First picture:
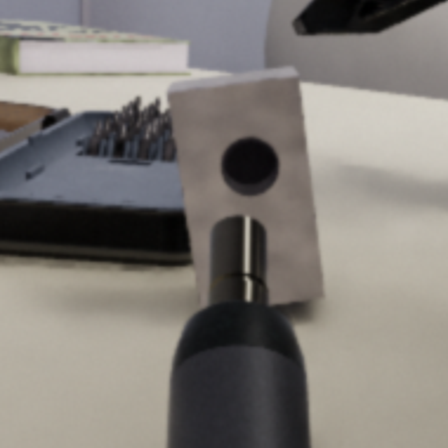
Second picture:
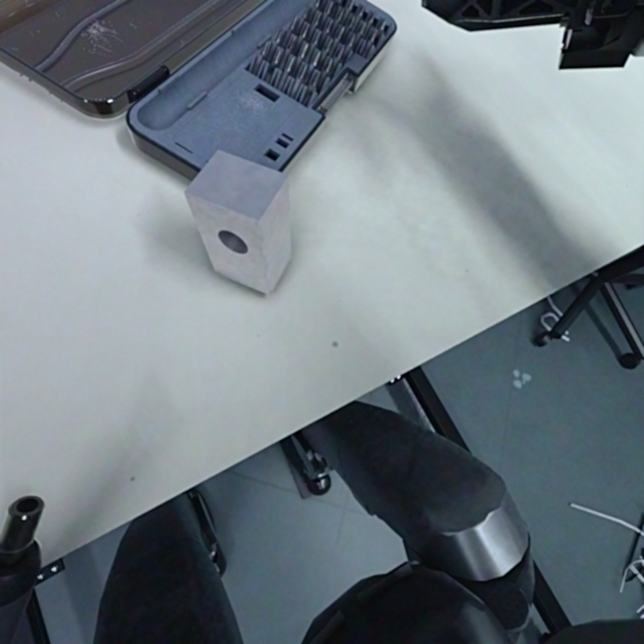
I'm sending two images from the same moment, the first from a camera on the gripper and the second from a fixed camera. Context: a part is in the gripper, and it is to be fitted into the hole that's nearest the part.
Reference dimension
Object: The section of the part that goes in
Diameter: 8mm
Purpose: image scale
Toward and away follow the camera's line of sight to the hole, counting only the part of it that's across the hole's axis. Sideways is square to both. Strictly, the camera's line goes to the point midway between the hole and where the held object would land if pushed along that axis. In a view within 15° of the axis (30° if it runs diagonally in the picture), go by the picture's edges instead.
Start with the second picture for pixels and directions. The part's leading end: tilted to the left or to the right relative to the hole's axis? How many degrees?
11° left
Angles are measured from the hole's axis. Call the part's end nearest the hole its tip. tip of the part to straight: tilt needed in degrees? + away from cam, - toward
+32°
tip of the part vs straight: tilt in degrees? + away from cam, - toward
-32°
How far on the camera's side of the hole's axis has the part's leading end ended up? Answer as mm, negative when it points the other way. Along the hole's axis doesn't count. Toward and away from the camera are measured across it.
+6
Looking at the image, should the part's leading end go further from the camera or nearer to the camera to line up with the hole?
Further
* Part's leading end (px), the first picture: [238, 233]
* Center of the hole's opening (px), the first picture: [250, 167]
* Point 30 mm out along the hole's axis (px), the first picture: [252, 191]
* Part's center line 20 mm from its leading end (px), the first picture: [238, 354]
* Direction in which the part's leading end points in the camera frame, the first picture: [-0.04, -0.77, 0.64]
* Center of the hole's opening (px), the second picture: [233, 242]
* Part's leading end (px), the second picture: [27, 505]
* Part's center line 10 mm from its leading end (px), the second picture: [17, 535]
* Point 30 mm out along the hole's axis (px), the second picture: [193, 302]
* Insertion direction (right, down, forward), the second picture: [0.39, -0.83, 0.41]
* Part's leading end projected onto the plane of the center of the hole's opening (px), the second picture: [223, 226]
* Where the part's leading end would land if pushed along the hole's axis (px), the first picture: [234, 130]
